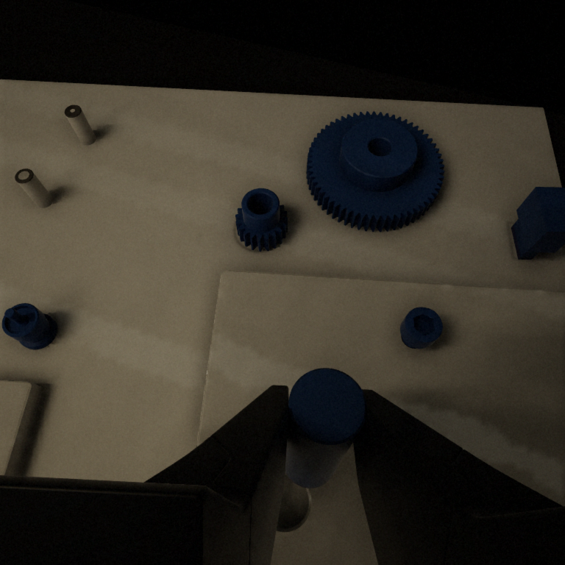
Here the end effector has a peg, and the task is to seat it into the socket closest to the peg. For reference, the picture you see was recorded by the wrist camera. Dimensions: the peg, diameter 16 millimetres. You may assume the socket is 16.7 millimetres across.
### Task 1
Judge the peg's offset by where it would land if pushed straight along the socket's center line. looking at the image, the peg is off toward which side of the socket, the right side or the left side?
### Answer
the right side

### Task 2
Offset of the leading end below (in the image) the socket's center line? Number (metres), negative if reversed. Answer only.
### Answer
-0.0116

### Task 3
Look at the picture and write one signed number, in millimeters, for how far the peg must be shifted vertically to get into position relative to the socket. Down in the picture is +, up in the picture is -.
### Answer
+11.6 mm

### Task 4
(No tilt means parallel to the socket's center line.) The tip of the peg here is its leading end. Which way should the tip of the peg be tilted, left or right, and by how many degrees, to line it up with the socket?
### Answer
Right, 2 degrees

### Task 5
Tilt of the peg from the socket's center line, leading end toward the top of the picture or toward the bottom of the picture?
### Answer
down

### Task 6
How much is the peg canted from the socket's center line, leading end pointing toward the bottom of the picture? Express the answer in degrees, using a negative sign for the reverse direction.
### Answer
9

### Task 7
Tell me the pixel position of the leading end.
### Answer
x=309, y=459

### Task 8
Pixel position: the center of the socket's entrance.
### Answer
x=284, y=501

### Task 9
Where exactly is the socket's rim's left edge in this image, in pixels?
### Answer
x=258, y=501

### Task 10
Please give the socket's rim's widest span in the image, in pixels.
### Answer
58 px

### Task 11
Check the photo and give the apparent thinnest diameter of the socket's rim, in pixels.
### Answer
52 px

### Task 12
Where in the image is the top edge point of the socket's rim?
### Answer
x=284, y=473

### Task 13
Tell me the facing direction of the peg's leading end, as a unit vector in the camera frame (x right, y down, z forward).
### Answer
[-0.03, 0.55, 0.83]

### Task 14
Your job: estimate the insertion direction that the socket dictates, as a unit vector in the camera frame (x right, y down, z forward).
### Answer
[0.00, 0.42, 0.91]

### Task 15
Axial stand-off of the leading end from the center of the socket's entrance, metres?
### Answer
Hard to tell from nearly end-on: roughly 0.0140 to 0.0310 m. A side view would help.

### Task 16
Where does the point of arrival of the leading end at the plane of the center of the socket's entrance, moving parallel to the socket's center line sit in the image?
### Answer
x=306, y=462

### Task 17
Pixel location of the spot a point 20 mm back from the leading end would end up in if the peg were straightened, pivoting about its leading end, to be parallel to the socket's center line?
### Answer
x=313, y=453

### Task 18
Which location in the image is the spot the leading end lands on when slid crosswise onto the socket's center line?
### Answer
x=285, y=502

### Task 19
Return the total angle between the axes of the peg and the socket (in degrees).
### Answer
9 deg
